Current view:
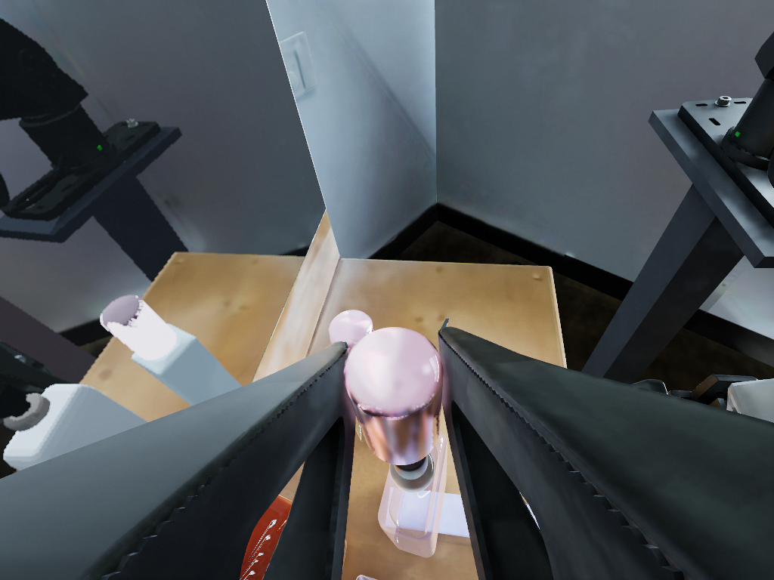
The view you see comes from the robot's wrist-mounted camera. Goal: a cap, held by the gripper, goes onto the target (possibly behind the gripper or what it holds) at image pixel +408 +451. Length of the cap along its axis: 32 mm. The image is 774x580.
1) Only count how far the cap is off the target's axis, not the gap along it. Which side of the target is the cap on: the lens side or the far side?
the lens side
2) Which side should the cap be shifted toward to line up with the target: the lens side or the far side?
the far side
